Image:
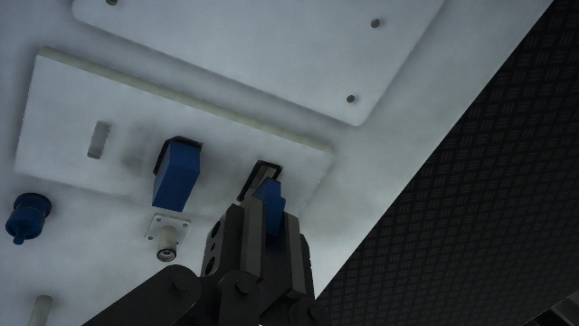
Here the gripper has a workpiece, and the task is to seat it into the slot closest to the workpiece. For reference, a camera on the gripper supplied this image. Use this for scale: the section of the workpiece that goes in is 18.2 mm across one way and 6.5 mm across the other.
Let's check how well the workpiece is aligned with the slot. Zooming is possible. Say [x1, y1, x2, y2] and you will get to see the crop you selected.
[190, 130, 290, 230]
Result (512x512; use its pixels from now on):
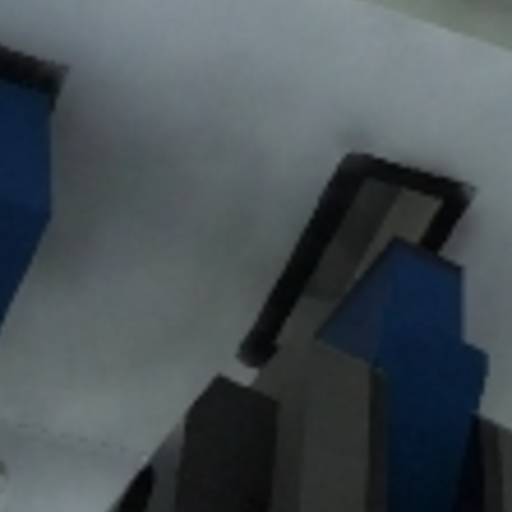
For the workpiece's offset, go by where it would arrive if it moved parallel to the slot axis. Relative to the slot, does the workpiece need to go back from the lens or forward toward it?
Back from the lens, 1.5 mm.
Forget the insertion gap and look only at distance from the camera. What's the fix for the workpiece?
Move it away from the camera.
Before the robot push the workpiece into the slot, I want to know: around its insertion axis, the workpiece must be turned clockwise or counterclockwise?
Counterclockwise
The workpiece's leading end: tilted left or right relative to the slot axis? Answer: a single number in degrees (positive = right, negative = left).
10
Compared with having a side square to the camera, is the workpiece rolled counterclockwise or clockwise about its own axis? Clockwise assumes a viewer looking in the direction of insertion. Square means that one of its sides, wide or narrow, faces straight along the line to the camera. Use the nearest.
clockwise
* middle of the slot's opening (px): (357, 276)
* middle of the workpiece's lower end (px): (370, 322)
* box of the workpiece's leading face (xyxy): [280, 233, 464, 405]
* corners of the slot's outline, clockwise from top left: (366, 176), (447, 201), (349, 369), (270, 348)
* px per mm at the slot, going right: 11.8
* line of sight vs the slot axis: 40°
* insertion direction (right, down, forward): [-0.19, -0.59, 0.78]
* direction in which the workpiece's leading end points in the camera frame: [-0.02, -0.62, 0.78]
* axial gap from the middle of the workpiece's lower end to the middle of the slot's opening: 7.8 mm
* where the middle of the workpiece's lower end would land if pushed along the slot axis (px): (357, 262)
